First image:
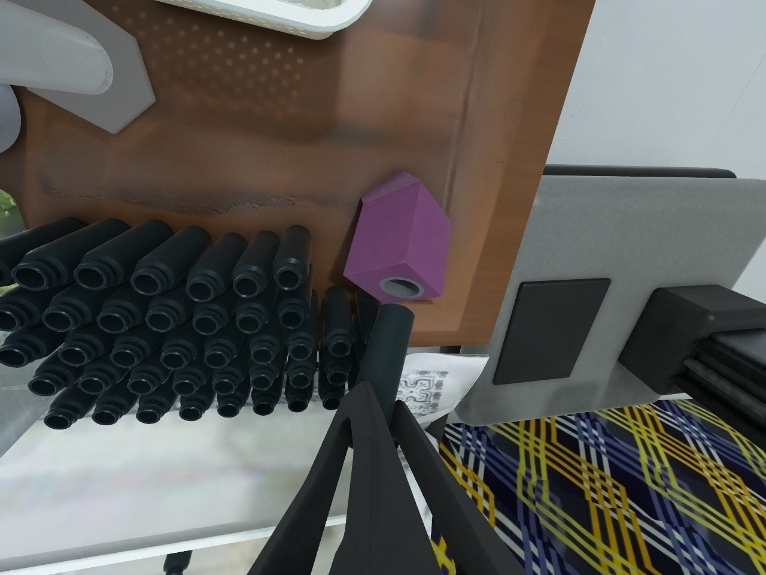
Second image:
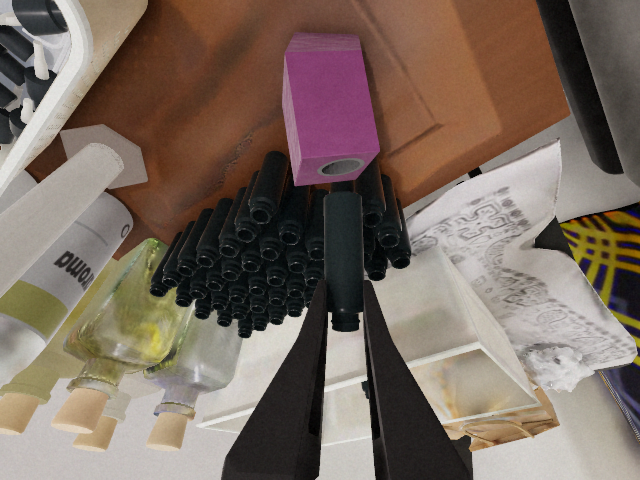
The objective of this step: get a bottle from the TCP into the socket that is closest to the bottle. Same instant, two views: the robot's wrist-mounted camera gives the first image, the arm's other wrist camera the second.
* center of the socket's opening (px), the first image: (401, 288)
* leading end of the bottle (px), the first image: (397, 312)
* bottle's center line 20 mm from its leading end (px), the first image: (387, 348)
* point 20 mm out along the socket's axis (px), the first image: (395, 323)
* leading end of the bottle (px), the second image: (342, 196)
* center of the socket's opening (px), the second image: (340, 167)
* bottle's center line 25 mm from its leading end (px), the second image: (343, 246)
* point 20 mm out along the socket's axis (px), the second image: (347, 206)
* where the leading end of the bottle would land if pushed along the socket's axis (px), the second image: (337, 166)
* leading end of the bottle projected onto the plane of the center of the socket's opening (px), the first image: (401, 286)
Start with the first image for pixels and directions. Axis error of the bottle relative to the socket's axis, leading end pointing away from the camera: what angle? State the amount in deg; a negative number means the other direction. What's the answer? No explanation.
+8
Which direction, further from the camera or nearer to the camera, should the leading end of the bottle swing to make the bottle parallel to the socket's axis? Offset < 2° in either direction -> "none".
nearer
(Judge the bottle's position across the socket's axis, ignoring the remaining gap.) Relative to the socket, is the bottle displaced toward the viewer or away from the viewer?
Toward the viewer
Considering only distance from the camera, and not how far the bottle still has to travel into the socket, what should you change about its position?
Move it farther from the camera
